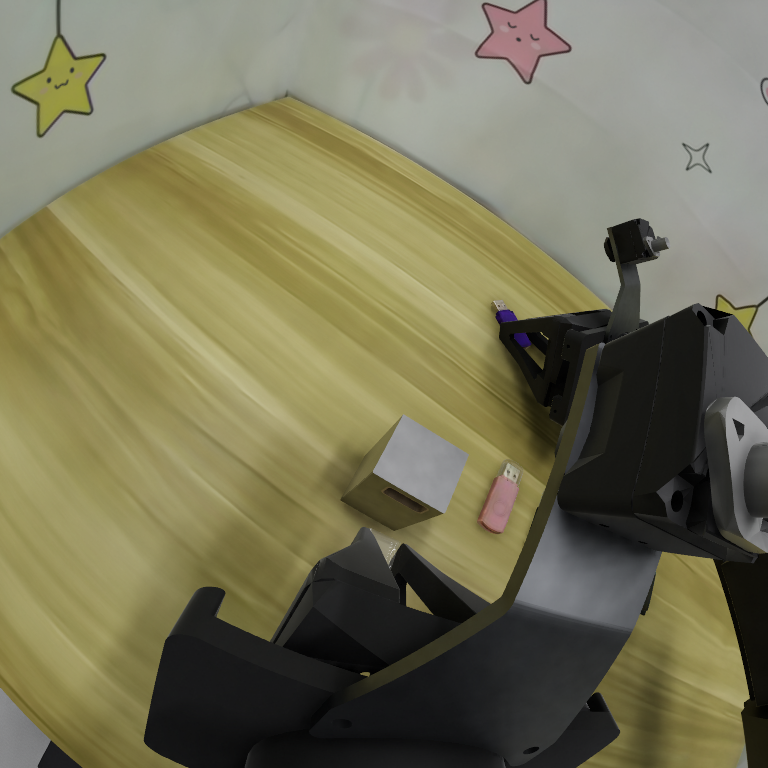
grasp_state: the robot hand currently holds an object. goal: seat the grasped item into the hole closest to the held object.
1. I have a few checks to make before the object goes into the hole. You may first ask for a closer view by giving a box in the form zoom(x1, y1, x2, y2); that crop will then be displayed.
zoom(340, 450, 450, 560)
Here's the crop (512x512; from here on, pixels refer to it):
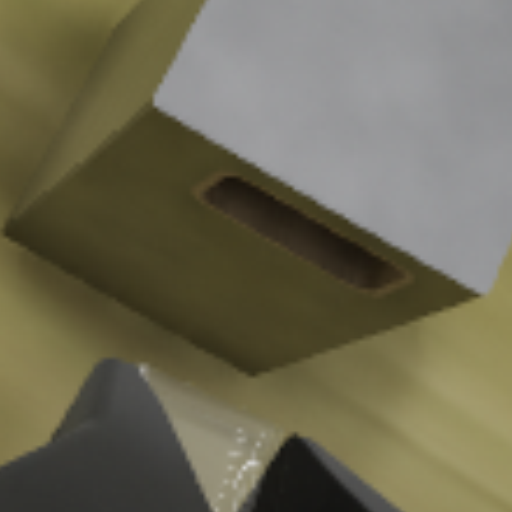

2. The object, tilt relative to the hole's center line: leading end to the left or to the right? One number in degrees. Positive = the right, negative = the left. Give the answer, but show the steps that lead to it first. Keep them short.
Leading end at [194, 398]
10 mm back along its center line: [159, 497]
If it were straight, that would be at [146, 492]
The difference has a component of 14.5 px to the right
At about 11.14 px/mm, that's 14.5 / 11.14 = 1.3 mm
Its tail end leans asin(1.3 / 10) = 7° that way, so its leading end points to the left
So: -7

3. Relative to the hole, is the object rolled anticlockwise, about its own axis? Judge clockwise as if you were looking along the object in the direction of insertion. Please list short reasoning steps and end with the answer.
Across its leading end, its midline runs from [115, 362] to [270, 432]
Matched to the hole, that would run from [111, 364] to [275, 430]
So it's rolled about 8° clockwise
So: No

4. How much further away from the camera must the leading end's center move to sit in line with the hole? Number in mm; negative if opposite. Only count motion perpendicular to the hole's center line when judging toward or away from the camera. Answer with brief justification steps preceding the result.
Leading end at [194, 398], hole at [301, 235]
Gap along the axis ≈ 21.0 mm
Pushed straight in, it lands at [289, 207]
Its miss has a component of 19.8 px nearer to the camera
Scale that way ≈ 3.45 px/mm
Offset = 19.8 / 3.45 = 5.7 mm
So: 5.7
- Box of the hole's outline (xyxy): [195, 172, 411, 293]
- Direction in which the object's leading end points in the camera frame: [0.31, -0.75, 0.58]
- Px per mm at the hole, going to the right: 10.1
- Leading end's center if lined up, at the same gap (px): [210, 421]
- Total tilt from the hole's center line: 8°
